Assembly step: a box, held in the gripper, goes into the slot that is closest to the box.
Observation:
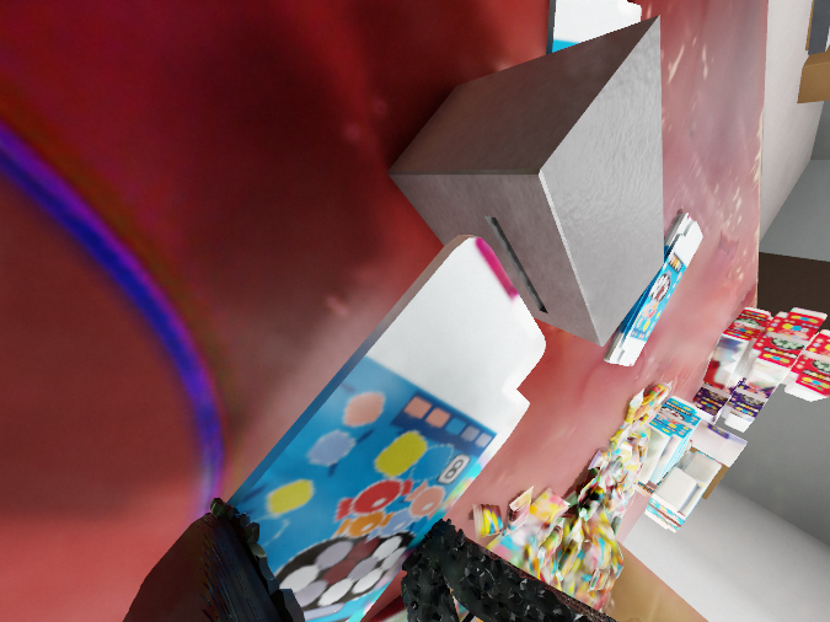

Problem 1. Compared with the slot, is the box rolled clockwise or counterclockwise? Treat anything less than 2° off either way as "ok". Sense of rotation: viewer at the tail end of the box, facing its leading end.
ok
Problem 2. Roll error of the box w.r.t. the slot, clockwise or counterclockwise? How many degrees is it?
0°
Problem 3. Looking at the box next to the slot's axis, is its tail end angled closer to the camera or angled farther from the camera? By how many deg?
Farther, 1°
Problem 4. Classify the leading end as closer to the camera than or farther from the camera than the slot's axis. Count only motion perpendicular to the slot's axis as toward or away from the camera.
Closer
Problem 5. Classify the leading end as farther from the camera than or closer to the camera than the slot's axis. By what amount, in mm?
Closer, 27 mm
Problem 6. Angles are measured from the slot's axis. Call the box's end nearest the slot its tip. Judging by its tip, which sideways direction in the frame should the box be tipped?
Left
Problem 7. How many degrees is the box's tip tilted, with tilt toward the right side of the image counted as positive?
2°
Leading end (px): (517, 297)
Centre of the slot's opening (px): (521, 273)
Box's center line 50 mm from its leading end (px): (375, 470)
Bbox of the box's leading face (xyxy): [470, 228, 548, 342]
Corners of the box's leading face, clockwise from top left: (470, 228), (481, 231), (548, 342), (540, 338)
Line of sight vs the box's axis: 73°
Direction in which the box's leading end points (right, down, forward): [0.64, -0.77, 0.03]
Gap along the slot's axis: 16 mm
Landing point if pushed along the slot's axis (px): (558, 243)
